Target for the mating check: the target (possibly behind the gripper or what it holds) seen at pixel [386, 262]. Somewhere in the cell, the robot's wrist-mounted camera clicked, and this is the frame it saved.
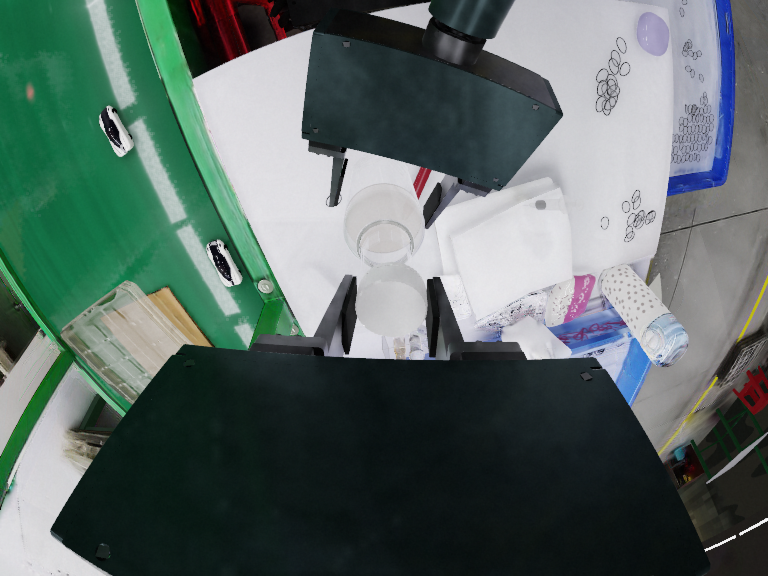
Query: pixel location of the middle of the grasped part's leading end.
(392, 291)

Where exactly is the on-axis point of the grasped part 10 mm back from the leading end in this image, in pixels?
(391, 301)

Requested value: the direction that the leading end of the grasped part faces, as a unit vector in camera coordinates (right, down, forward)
[0.05, -0.54, 0.84]

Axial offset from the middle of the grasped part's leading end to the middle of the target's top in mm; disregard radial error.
30.9 mm

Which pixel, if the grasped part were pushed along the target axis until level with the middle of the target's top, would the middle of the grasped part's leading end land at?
(389, 262)

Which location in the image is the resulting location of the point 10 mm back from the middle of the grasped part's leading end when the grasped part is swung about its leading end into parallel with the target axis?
(393, 302)

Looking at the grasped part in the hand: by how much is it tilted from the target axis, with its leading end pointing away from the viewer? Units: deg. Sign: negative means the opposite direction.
4

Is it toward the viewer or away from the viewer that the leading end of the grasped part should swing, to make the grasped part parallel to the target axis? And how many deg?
Toward, 4°

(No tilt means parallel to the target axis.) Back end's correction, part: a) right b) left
a

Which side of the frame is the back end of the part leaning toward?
Left

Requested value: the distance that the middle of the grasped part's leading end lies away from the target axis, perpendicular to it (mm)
2.1 mm
